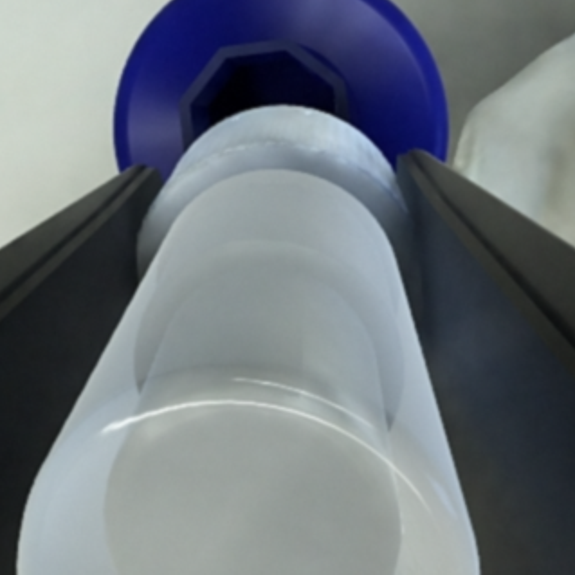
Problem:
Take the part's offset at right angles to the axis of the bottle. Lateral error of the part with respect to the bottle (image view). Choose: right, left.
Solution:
Right
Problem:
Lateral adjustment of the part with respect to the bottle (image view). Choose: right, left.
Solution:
Left
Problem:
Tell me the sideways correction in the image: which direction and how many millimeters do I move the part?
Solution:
Left, 3 mm
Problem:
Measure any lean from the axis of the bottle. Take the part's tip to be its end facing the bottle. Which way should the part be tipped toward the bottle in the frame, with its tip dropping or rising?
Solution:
dropping
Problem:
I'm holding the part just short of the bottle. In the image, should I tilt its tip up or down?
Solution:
Down
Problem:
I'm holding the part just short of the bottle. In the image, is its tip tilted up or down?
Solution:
Up
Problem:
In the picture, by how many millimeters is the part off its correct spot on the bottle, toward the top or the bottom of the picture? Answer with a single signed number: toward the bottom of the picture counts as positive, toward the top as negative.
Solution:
+11 mm
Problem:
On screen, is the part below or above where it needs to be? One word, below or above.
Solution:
below
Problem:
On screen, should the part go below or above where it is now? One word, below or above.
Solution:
above
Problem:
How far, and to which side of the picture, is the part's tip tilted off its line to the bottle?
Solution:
2° to the left
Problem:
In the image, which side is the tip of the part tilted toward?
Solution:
Left
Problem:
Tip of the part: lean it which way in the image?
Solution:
Right
